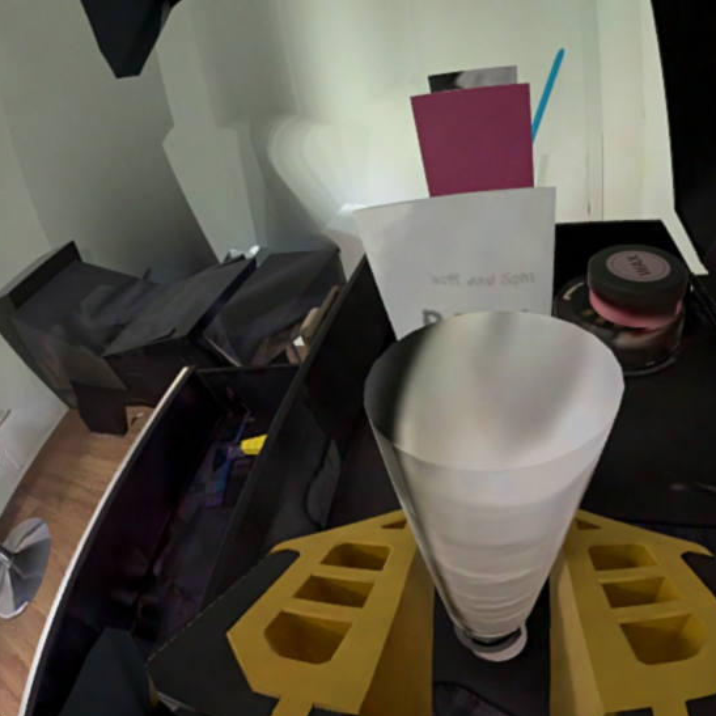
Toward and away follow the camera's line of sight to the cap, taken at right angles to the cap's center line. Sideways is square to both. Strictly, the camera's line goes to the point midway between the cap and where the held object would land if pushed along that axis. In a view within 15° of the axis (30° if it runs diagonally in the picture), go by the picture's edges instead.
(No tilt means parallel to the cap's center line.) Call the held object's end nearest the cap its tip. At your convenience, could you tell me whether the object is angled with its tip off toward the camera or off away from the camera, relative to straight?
Away
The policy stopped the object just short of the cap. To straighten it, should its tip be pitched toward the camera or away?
Its tip should be pitched toward the camera.
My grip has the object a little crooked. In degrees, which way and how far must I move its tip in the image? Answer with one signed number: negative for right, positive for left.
-7°
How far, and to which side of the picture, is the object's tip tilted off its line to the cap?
7° to the left
